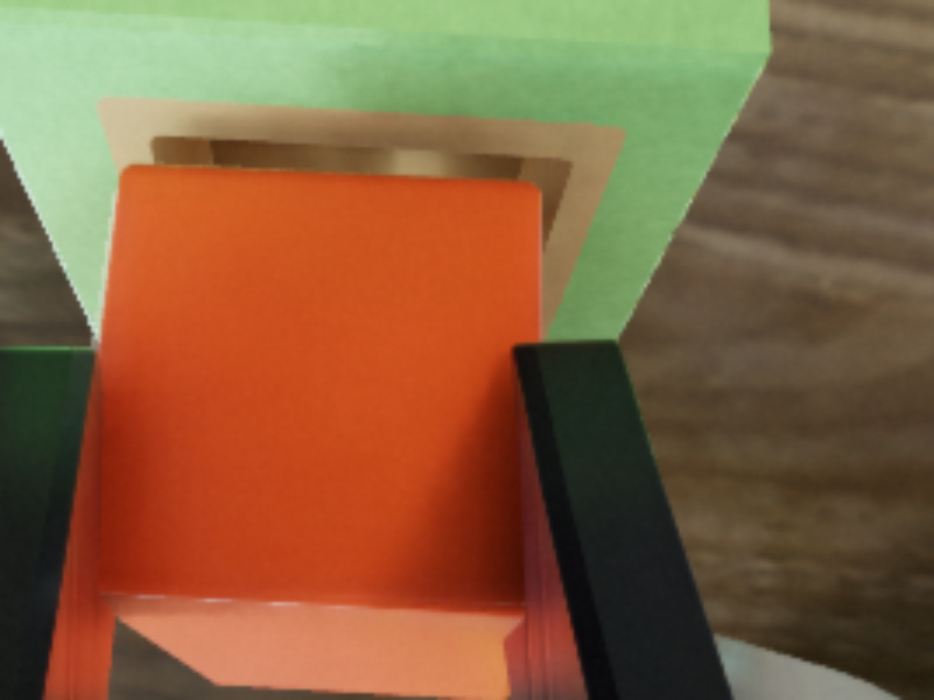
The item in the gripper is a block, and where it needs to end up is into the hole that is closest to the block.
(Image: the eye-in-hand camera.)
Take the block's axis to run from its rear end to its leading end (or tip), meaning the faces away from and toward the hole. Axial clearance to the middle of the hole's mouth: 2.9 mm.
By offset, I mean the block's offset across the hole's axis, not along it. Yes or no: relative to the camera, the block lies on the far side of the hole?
No
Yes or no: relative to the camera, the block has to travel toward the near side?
No
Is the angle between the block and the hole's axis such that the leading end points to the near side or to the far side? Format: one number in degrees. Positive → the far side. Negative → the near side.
-0.4
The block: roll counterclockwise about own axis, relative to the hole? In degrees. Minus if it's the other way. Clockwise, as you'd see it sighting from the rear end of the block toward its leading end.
4.0
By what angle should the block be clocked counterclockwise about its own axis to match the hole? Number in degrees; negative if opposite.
-4.0
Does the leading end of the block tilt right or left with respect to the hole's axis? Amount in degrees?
1.1 degrees right
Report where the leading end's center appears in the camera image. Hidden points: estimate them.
(356, 307)
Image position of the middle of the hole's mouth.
(358, 289)
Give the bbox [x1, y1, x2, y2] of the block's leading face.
[118, 157, 543, 407]
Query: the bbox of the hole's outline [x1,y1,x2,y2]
[146, 134, 575, 391]
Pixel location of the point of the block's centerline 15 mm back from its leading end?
(342, 480)
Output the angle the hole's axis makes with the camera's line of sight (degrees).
70.5
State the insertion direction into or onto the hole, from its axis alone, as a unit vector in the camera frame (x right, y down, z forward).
[0.03, -0.91, 0.40]
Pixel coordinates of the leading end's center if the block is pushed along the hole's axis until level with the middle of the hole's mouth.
(358, 275)
